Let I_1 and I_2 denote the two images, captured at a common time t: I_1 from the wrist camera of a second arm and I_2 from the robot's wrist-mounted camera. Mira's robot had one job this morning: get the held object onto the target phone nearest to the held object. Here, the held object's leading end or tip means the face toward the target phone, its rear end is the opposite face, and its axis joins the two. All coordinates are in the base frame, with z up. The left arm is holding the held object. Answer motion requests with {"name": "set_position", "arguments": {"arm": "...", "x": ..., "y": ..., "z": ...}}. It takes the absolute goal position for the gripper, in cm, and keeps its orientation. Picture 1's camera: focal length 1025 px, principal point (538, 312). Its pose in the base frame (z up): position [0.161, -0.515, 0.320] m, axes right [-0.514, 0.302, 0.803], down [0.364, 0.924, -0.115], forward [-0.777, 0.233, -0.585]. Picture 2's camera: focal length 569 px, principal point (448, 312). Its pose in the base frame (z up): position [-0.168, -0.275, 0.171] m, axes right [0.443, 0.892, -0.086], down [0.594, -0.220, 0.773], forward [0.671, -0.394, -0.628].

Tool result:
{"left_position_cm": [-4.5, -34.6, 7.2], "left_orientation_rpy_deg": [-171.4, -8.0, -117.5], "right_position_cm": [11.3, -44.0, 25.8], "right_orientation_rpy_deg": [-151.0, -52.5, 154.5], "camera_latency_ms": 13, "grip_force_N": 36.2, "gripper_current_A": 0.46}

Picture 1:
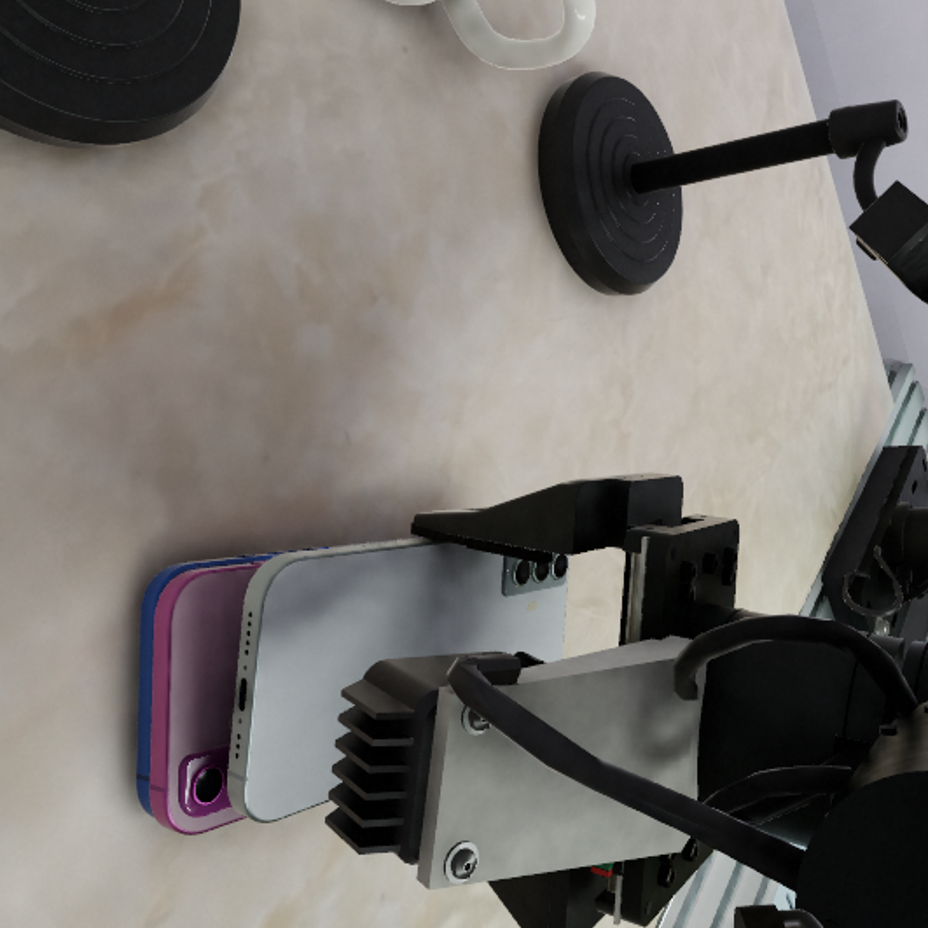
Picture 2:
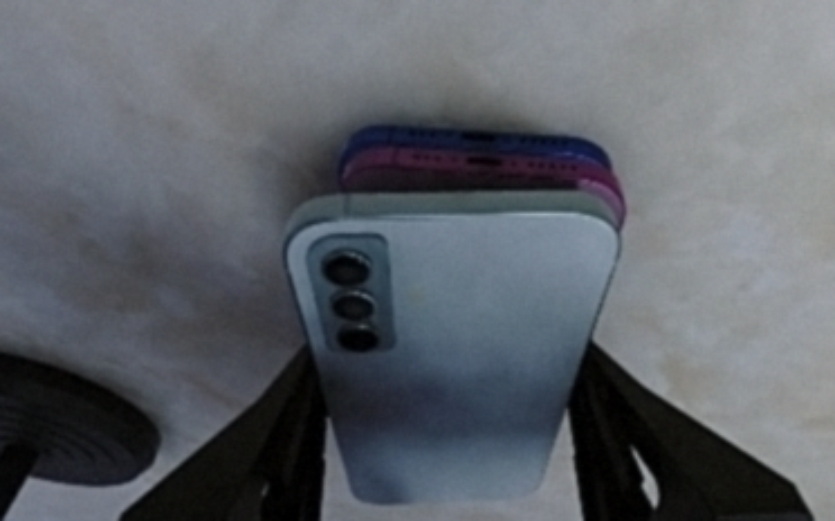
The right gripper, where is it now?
[11.3, -44.0, 25.8]

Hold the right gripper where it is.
{"name": "set_position", "arguments": {"arm": "right", "x": 11.3, "y": -44.0, "z": 25.8}}
